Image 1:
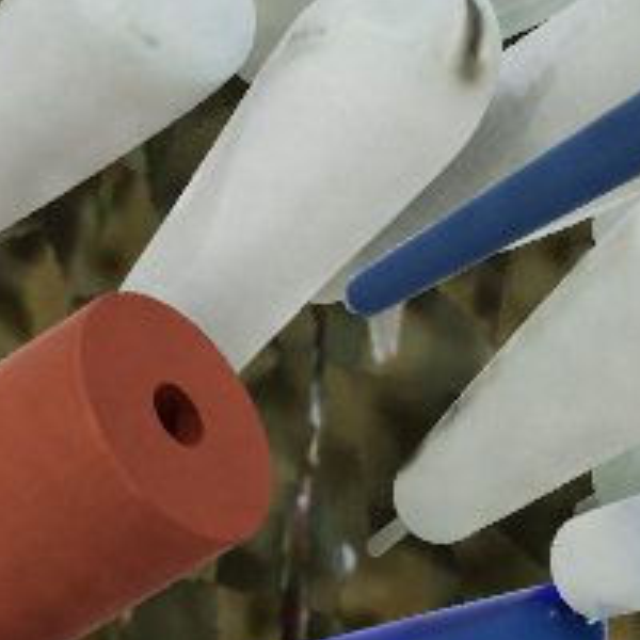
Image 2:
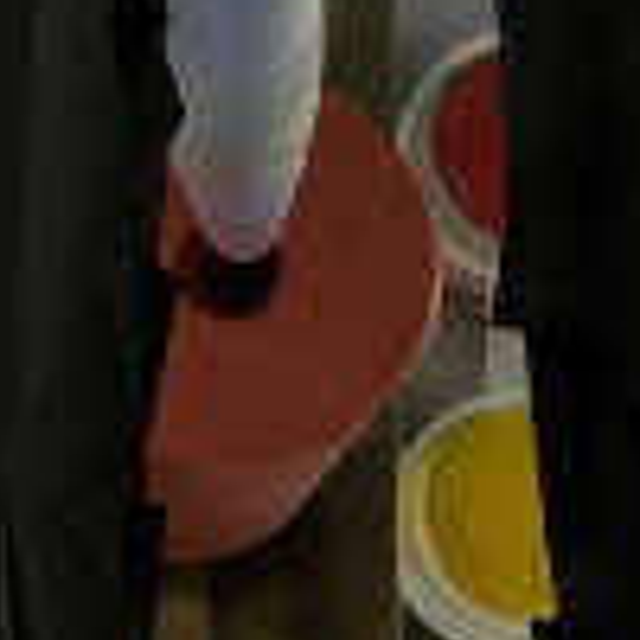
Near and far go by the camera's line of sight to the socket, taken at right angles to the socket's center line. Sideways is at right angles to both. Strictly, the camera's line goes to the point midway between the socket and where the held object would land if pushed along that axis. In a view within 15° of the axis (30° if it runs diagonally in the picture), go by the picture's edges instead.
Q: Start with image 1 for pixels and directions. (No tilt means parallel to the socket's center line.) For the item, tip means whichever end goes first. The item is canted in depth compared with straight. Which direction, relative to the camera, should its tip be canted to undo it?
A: Toward the camera
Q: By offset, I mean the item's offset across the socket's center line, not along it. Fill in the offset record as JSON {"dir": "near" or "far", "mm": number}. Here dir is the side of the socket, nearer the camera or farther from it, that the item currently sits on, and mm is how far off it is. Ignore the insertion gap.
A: {"dir": "near", "mm": 2.5}
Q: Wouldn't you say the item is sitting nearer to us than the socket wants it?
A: Yes
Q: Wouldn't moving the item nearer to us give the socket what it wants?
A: No
